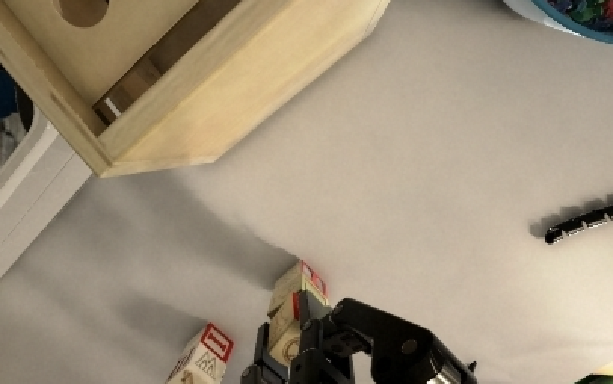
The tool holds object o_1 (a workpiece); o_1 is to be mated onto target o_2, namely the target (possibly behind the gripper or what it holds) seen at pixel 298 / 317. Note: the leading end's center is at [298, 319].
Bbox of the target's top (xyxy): [266, 288, 331, 345]
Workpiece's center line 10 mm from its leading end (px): [299, 328]
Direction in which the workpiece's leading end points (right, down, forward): [0.01, -0.34, 0.94]
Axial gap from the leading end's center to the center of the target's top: 2.3 mm
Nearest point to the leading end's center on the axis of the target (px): [298, 319]
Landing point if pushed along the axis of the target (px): [298, 317]
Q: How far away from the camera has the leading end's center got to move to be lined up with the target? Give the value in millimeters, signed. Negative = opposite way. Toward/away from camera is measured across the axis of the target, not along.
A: 0.4
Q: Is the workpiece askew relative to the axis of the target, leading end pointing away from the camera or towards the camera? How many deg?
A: 3 deg towards
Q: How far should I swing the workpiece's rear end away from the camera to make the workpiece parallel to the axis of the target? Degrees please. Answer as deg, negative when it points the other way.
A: -3
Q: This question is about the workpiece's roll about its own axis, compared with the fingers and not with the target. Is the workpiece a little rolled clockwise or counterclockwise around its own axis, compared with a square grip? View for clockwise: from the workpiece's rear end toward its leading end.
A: Counterclockwise
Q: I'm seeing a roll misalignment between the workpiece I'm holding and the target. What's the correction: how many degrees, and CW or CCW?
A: 15° CW
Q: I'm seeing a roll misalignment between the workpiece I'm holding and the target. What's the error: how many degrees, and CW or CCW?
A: 15° CCW
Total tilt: 5 deg
